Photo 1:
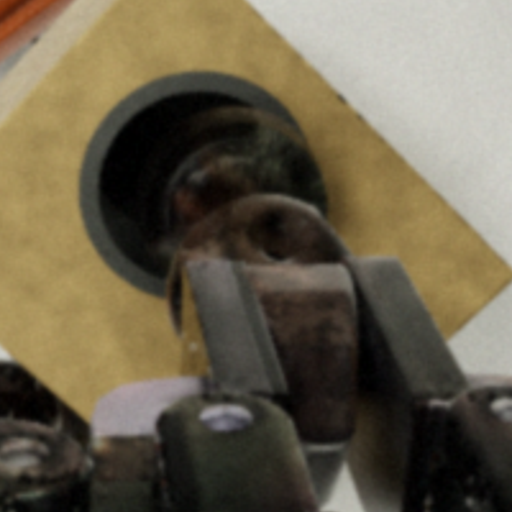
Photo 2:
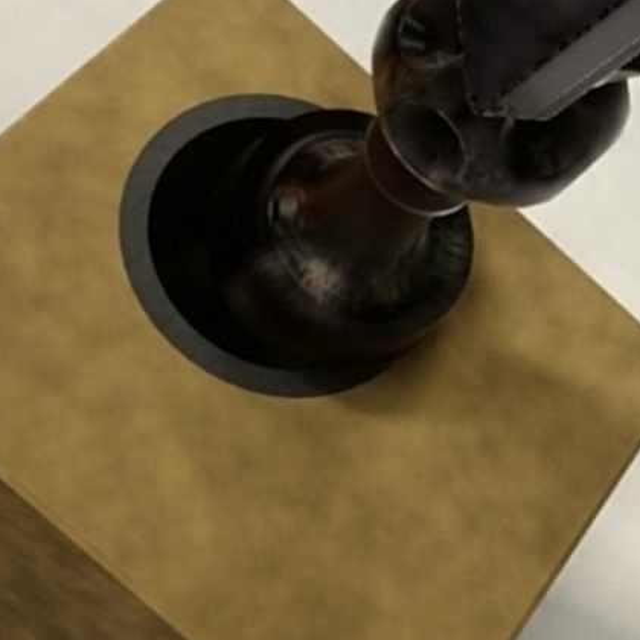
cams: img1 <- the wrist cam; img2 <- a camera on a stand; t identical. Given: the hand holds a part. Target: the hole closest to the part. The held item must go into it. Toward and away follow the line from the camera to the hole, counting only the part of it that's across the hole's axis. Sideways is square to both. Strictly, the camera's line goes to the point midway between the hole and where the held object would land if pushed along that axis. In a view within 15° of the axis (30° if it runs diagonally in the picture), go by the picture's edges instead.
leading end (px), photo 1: (228, 199)
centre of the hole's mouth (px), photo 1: (196, 189)
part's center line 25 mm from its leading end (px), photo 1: (250, 241)
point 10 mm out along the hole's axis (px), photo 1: (203, 205)
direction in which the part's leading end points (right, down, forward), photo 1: [-0.02, -0.35, 0.94]
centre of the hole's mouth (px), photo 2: (284, 240)
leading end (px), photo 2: (329, 251)
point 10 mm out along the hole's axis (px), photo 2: (316, 205)
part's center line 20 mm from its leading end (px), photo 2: (400, 181)
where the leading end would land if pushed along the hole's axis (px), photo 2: (327, 253)
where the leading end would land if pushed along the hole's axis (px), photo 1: (228, 198)

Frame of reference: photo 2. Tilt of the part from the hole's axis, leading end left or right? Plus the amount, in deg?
0 degrees

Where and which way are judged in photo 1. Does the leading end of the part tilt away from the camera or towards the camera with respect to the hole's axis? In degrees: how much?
0 degrees

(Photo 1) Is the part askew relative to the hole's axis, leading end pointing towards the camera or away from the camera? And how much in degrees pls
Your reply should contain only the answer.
0 degrees
